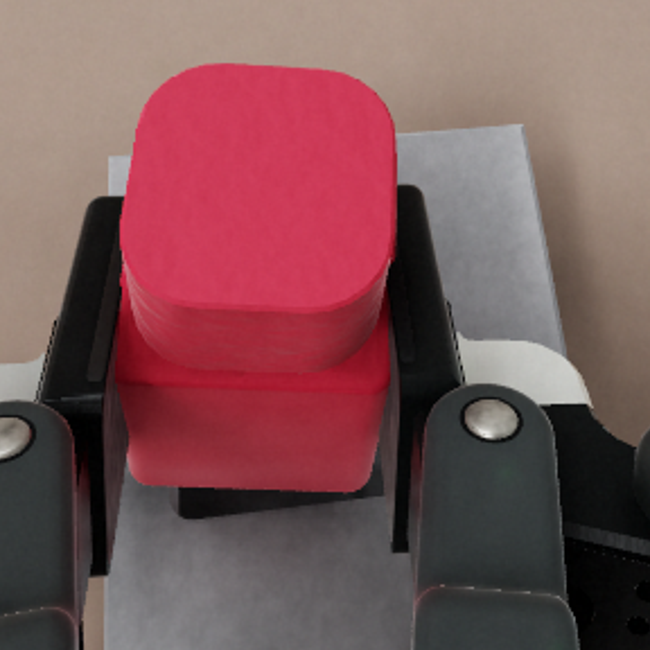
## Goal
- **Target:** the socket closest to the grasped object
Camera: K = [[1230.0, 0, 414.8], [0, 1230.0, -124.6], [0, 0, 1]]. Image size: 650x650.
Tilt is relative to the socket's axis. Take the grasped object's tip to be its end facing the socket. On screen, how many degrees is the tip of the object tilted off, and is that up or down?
6°, down
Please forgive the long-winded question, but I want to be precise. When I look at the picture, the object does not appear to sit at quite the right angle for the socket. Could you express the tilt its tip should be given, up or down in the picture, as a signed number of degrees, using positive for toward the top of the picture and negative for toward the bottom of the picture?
+6°
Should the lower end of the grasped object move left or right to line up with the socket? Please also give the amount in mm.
4.1 mm right
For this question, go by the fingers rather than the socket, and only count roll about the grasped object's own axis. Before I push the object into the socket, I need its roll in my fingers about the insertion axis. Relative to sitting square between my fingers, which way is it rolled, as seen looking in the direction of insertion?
Clockwise
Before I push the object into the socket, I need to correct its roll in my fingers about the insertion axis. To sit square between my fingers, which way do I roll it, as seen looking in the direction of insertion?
Counterclockwise
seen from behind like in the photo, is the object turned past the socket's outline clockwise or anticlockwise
clockwise
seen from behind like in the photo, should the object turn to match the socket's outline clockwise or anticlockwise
anticlockwise
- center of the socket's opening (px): (289, 372)
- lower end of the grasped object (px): (259, 365)
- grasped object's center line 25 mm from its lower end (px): (261, 294)
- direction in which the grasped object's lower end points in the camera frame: [-0.10, 0.64, 0.76]
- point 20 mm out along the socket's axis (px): (294, 335)
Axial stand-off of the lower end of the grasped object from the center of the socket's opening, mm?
Can't tell exactly when looking along the axis: roughly 0 to 17 mm. A side view would help.
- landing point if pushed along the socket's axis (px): (259, 371)
